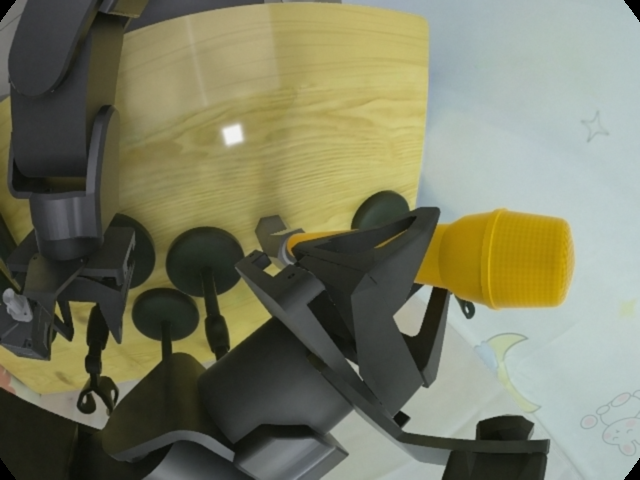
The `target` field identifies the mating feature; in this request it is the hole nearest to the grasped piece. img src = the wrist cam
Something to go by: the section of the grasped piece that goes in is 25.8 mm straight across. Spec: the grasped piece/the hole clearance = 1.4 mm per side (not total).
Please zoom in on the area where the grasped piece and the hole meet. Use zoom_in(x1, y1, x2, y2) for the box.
zoom_in(240, 190, 340, 290)
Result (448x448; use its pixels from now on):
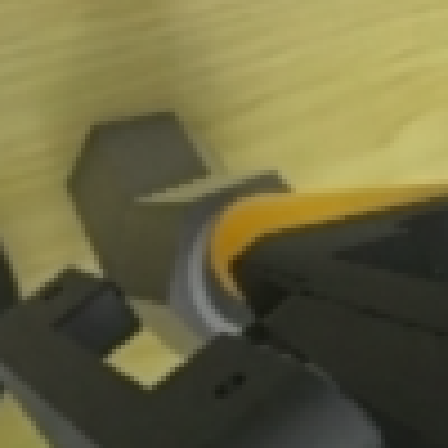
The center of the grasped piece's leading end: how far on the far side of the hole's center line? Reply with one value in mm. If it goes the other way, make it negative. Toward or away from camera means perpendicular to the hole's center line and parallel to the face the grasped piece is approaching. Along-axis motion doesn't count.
-6.5
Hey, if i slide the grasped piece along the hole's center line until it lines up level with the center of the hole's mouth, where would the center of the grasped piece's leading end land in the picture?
(234,247)
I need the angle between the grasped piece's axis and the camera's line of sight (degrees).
27.2
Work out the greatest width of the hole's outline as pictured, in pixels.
119
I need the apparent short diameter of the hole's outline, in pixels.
106
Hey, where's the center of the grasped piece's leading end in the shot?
(254,248)
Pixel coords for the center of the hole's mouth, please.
(256,270)
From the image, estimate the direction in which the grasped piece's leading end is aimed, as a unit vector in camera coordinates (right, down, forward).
[-0.53, -0.02, 0.85]
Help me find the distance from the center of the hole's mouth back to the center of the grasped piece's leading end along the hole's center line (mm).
11.0
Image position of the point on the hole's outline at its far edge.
(308,274)
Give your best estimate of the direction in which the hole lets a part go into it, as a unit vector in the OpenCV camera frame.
[-0.53, -0.01, 0.85]
